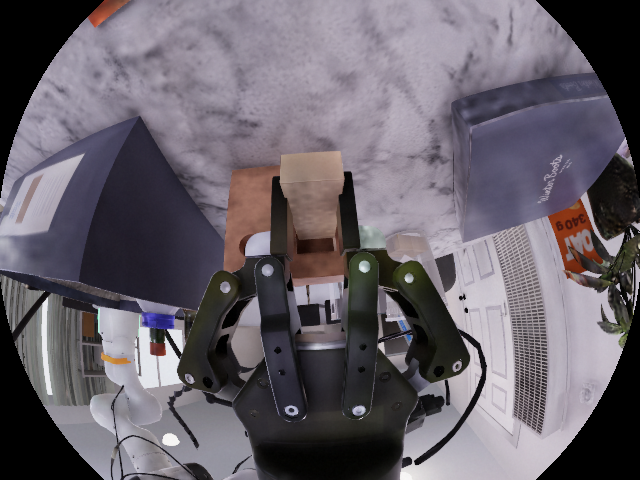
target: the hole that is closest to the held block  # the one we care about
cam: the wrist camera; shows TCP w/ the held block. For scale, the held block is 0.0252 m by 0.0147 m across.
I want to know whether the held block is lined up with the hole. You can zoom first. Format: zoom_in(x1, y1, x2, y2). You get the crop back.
zoom_in(230, 140, 390, 300)
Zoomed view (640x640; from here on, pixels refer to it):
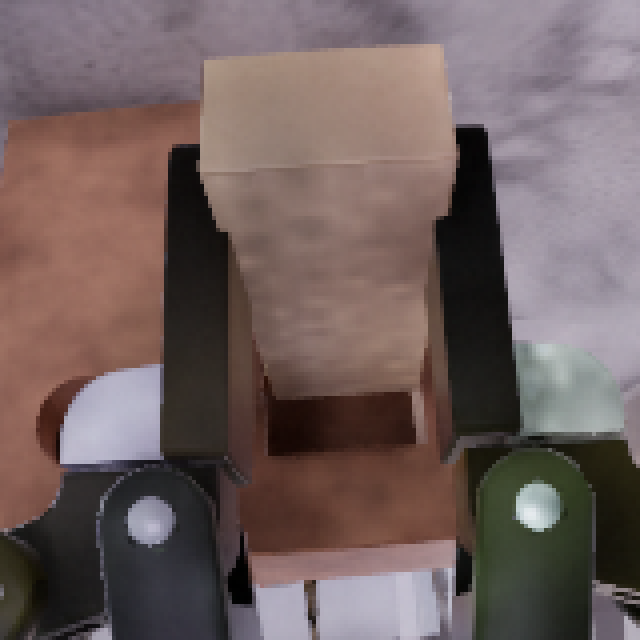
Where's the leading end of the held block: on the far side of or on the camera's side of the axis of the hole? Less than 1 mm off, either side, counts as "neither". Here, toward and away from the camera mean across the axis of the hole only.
Far side
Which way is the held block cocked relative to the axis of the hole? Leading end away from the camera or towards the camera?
Away
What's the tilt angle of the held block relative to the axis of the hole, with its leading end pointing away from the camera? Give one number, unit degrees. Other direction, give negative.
4.9
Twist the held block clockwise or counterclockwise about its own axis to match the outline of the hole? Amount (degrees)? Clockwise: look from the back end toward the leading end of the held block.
1.9 deg counterclockwise
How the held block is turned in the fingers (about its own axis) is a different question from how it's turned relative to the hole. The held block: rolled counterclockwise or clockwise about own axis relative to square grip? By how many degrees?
0.8 deg counterclockwise
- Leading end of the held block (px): (344, 356)
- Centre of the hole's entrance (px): (343, 402)
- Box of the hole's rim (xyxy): [260, 351, 428, 456]
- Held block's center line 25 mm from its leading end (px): (340, 300)
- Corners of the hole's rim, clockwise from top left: (260, 362), (416, 351), (428, 443), (266, 456)
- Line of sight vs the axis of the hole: 21.4 deg
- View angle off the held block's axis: 19.7 deg
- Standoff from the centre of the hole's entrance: 3.6 mm
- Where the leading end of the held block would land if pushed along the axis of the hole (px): (343, 364)
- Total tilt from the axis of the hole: 5.8 deg
